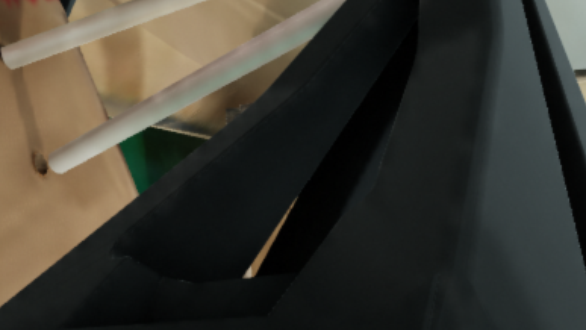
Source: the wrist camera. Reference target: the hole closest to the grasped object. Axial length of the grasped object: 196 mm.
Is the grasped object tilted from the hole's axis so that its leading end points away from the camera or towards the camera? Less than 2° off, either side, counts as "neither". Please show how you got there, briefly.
If it were straight, the grasped object would be seen about 60° from end-on
It's seen about 40° from end-on
Its rear end leans 60 - 40 = 20° towards the camera, so its leading end points away from the camera
Final answer: Away

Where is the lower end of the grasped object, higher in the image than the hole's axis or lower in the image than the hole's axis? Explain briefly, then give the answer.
Leading end at (56, 163), hole at (41, 164)
Gap along the axis ≈ 4.3 mm
Pushed straight in, it lands at (37, 169)
Its miss has a component of 3.9 px down in the image
Scale that way ≈ 5.04 px/mm
Offset = 3.9 / 5.04 = 0.8 mm
Final answer: Lower

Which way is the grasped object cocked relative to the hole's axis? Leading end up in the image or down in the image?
Down

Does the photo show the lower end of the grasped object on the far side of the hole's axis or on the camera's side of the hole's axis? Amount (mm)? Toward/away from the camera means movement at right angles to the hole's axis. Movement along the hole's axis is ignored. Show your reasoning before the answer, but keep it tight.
Leading end at (56, 163), hole at (41, 164)
Gap along the axis ≈ 4.3 mm
Pushed straight in, it lands at (37, 169)
Its miss has a component of 5.2 px towards the camera
Scale that way ≈ 2.71 px/mm
Offset = 5.2 / 2.71 = 1.9 mm
Final answer: 1.9 mm to the camera's side
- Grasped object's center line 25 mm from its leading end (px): (136, 118)
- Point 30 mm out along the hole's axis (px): (173, 119)
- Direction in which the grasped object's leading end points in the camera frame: [-0.72, 0.40, 0.56]
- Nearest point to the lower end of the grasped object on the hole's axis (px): (59, 157)
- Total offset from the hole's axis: 2.0 mm
